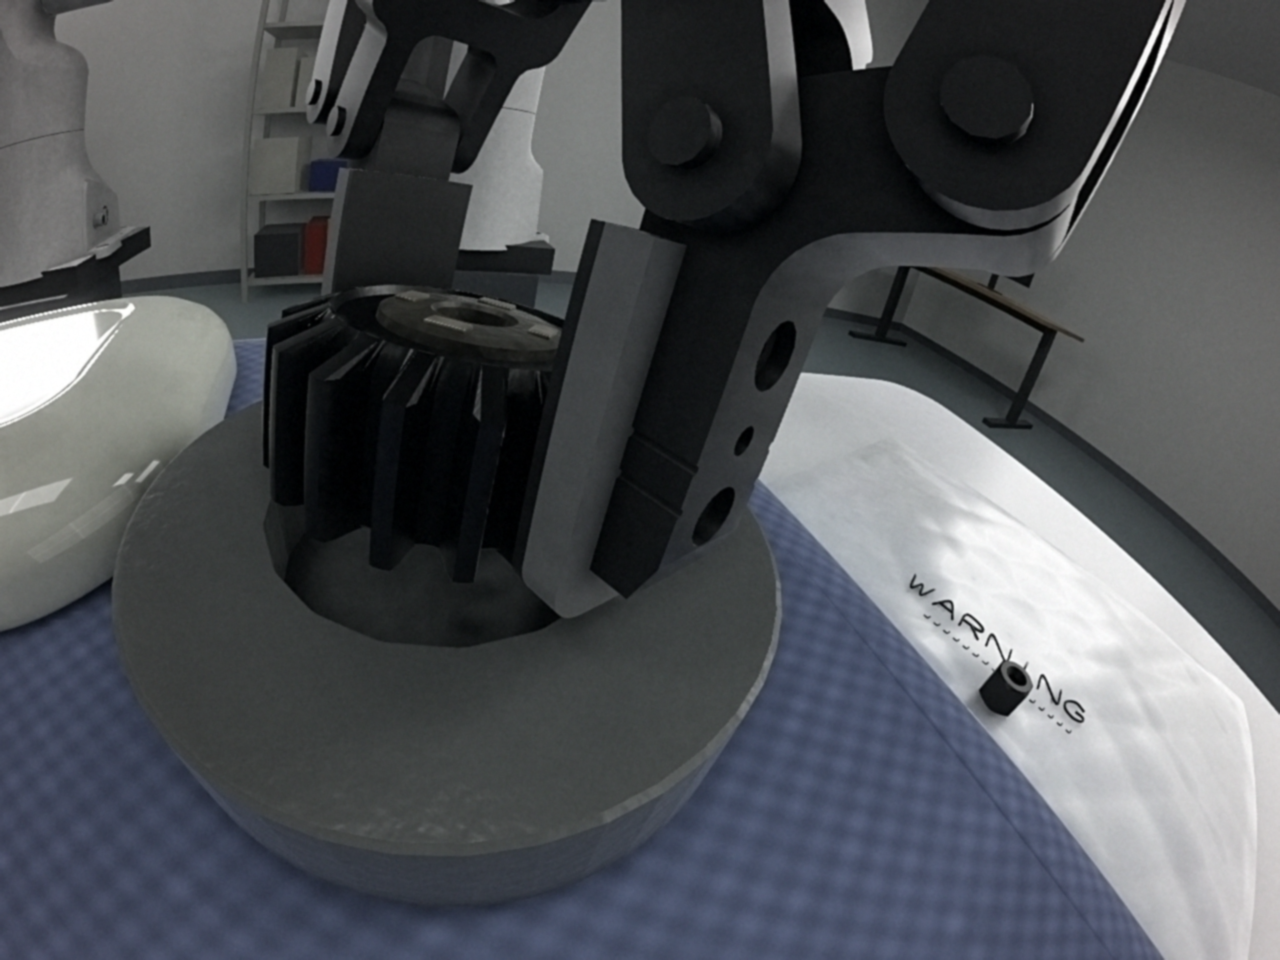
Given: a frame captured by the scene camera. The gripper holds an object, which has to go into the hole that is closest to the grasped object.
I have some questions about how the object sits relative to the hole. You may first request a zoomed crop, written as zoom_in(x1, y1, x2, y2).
zoom_in(90, 140, 820, 870)
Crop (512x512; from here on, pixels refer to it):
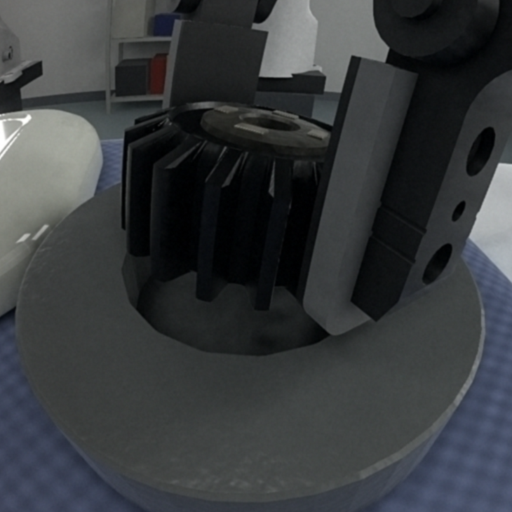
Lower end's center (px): (249, 230)
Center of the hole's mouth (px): (248, 253)
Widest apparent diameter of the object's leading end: 251 px
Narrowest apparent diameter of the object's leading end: 129 px
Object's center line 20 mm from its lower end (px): (267, 135)
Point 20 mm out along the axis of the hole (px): (251, 164)
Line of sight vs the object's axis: 62.0°
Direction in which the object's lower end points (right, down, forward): [-0.30, 0.86, 0.41]
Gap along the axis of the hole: 5.3 mm
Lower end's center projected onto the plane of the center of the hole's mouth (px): (248, 251)
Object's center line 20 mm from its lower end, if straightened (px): (253, 136)
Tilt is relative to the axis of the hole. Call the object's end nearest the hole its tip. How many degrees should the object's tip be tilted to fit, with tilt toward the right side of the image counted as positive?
7.3°
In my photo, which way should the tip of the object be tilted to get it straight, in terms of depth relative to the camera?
Away from the camera
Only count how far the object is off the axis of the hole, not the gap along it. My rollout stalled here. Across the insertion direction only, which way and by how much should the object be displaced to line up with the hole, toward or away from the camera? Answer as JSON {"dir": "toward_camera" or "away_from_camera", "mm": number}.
{"dir": "toward_camera", "mm": 0.7}
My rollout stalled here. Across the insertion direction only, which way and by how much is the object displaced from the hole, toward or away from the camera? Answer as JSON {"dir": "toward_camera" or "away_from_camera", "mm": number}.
{"dir": "away_from_camera", "mm": 0.7}
